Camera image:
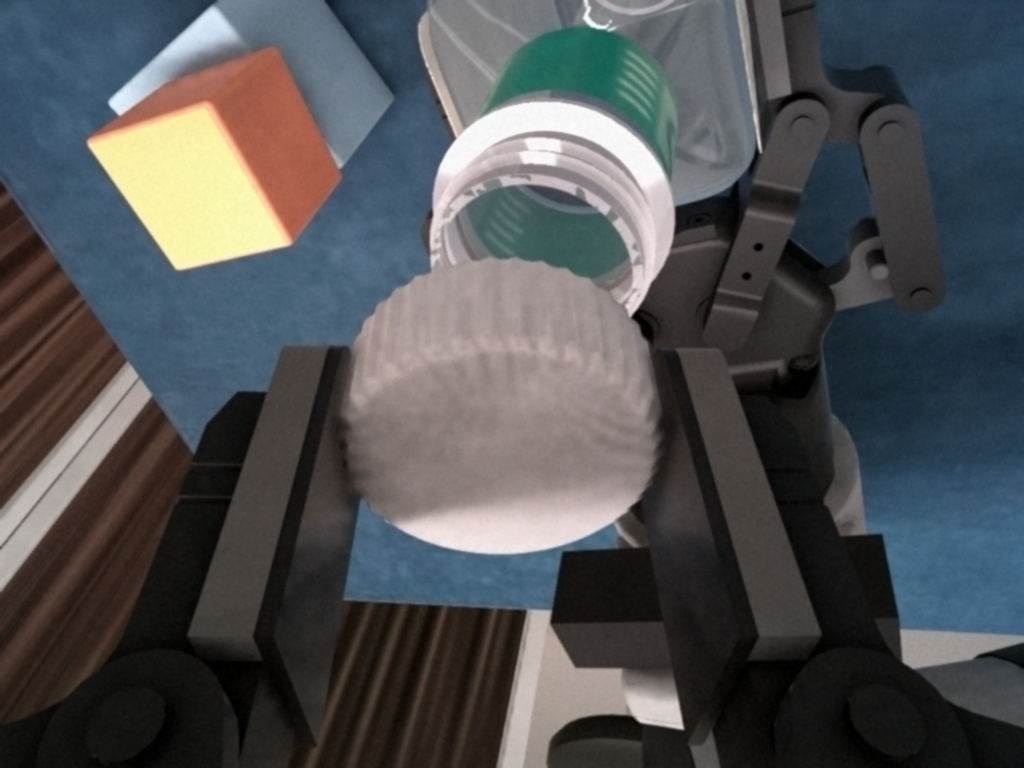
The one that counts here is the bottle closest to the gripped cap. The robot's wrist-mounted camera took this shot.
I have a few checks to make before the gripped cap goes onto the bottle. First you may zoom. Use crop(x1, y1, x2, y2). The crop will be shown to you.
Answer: crop(320, 150, 770, 600)
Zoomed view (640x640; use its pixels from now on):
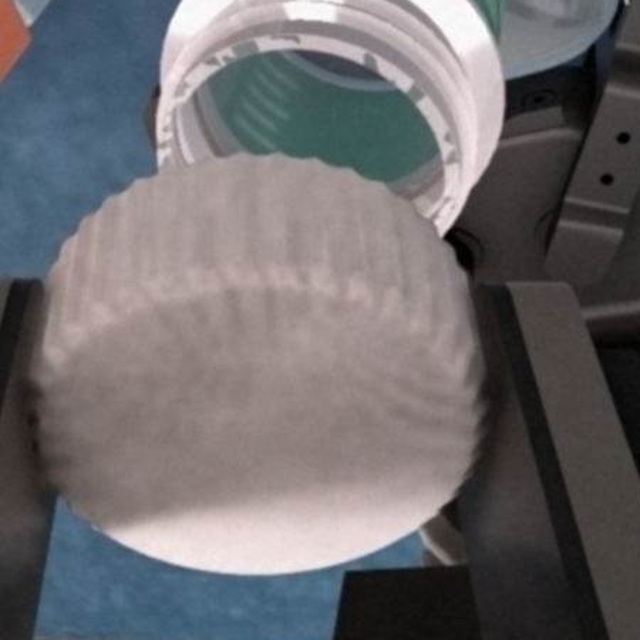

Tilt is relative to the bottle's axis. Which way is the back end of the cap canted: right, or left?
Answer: It's canted right.

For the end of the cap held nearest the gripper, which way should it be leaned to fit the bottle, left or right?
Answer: left

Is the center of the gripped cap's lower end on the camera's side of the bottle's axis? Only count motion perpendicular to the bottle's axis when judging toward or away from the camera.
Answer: no
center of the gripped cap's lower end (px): (257, 327)
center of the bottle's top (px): (304, 177)
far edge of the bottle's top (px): (271, 287)
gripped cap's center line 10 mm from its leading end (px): (257, 412)
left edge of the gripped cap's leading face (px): (43, 293)
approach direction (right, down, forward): [0.19, -0.67, 0.72]
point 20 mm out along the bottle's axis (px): (265, 309)
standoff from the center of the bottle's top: 19.8 mm
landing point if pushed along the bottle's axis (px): (296, 196)
